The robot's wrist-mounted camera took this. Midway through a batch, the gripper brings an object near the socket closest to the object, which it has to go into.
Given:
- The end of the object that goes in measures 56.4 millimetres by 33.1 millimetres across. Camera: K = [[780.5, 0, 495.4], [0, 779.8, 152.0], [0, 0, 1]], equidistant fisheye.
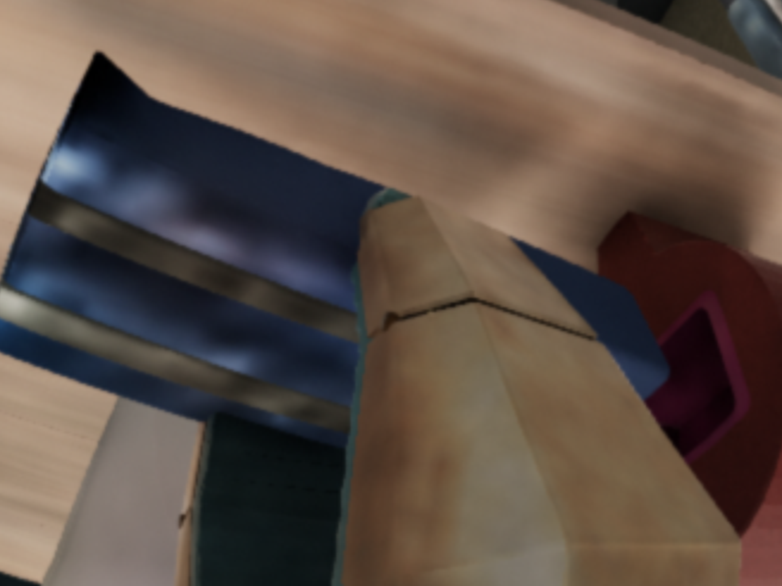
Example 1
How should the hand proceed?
Tilt the object's rear end 3.6° toward the bottom of the picture and 13.1° away from the viewer, pivoting on its leading end. Twist it 9.0° clockwise, as seen from its rear end. Then push it straight in.
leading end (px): (580, 399)
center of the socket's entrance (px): (654, 414)
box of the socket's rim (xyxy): [589, 301, 739, 515]
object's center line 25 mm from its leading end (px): (507, 377)
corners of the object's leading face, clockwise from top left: (500, 412), (630, 285), (679, 380), (530, 507)
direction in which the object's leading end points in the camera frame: [0.76, 0.40, 0.51]
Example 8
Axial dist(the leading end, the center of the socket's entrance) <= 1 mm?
no
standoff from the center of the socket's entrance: 23.8 mm
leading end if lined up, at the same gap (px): (581, 400)
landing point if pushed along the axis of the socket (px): (654, 413)
